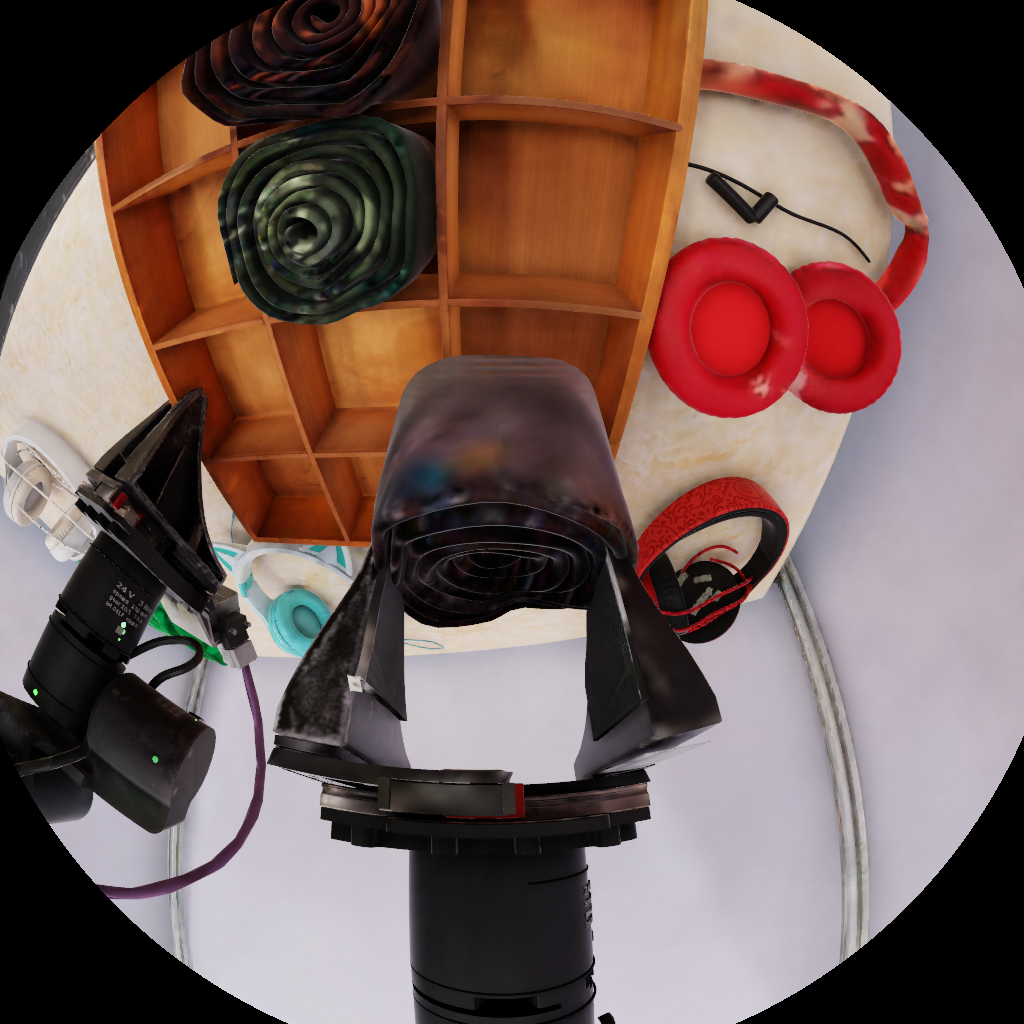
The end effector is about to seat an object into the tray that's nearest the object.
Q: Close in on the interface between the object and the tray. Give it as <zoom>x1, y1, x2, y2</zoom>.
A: <zoom>180, 140, 690, 650</zoom>
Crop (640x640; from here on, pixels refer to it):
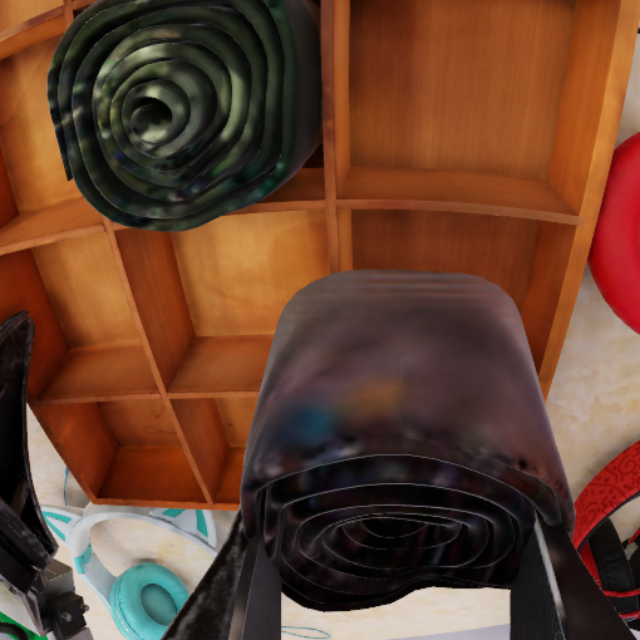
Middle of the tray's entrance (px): (450, 313)
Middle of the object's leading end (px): (398, 370)
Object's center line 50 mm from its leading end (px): (399, 495)
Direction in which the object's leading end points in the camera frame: [-0.03, -0.82, 0.57]

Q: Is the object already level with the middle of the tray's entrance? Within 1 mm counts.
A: No
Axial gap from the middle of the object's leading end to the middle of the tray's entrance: 25.2 mm
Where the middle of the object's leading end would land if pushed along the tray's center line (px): (398, 329)

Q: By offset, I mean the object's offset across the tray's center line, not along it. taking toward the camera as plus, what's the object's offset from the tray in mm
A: -6.0 mm

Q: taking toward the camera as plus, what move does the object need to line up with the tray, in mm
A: +6.0 mm

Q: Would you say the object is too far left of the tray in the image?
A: Yes

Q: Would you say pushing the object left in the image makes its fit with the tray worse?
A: Yes

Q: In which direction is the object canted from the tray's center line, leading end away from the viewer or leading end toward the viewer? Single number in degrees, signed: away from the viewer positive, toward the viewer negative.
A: -5.4

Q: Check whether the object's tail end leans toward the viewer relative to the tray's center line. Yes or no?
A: No
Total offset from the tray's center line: 20.9 mm
